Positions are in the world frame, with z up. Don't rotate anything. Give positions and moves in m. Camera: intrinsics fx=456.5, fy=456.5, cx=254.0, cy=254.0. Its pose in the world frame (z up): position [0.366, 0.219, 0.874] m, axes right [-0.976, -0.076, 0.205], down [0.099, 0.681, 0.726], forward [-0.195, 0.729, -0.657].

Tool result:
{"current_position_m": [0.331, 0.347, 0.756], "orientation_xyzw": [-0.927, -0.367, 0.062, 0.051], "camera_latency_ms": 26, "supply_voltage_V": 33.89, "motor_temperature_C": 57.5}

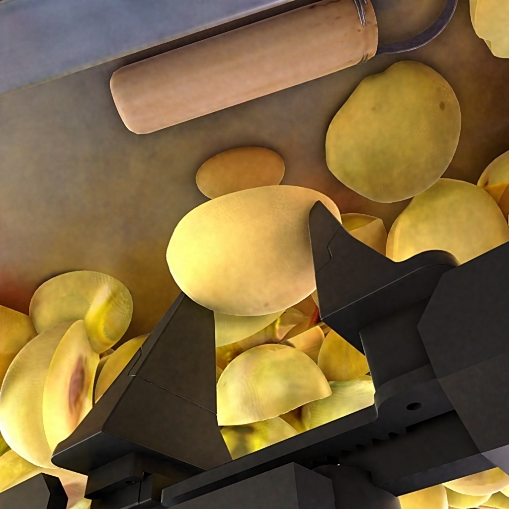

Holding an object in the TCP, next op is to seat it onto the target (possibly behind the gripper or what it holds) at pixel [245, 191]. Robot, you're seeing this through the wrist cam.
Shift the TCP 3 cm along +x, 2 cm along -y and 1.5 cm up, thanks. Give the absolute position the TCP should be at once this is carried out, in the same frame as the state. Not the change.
[0.361, 0.327, 0.771]
